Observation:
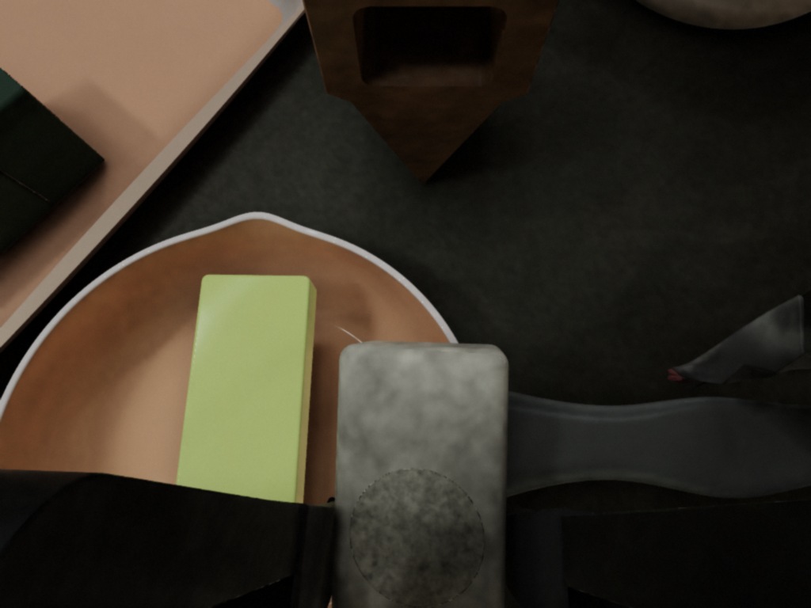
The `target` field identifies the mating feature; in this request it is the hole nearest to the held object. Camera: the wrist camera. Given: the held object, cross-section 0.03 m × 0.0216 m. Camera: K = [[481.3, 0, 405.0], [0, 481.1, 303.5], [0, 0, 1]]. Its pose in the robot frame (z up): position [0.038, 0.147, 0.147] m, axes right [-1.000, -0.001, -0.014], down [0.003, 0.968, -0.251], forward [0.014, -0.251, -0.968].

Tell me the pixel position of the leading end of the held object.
(427,343)

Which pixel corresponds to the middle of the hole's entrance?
(428,50)

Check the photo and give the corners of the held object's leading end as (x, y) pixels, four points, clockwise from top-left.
(338,343), (365,339), (501,344), (507,349)

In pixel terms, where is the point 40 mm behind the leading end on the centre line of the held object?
(422,555)

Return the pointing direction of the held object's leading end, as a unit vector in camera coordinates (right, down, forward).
[0.03, -1.00, 0.04]

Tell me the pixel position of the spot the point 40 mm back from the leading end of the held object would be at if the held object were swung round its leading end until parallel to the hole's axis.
(426,574)

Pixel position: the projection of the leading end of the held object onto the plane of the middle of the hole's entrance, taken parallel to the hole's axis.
(428,66)

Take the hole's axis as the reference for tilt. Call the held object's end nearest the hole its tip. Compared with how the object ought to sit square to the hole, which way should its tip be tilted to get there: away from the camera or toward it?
Away from the camera

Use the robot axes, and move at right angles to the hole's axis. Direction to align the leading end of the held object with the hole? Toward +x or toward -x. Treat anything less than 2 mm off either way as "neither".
neither

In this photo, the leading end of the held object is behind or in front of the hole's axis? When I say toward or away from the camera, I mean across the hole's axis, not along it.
Behind

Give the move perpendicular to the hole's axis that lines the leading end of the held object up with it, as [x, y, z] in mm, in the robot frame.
[0.1, 0.0, 4.7]

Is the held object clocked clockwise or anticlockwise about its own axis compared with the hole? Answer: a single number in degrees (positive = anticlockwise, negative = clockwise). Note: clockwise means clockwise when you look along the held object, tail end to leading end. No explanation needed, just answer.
8

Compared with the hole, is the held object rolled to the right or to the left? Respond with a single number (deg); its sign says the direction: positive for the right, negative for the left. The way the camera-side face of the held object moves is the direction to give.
-8

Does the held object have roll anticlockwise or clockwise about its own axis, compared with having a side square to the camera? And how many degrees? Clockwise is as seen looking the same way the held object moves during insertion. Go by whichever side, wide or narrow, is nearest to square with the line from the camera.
Anticlockwise, 6 deg

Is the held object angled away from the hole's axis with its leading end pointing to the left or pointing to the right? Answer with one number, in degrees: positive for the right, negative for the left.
1

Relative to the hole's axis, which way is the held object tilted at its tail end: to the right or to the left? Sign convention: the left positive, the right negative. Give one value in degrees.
1

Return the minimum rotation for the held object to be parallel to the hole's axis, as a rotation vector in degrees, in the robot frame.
[12, 0, 1]

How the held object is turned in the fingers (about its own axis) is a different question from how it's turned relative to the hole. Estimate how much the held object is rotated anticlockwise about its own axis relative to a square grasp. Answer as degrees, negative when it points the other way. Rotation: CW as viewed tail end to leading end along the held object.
7

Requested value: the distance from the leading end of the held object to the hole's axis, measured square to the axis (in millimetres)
5 mm
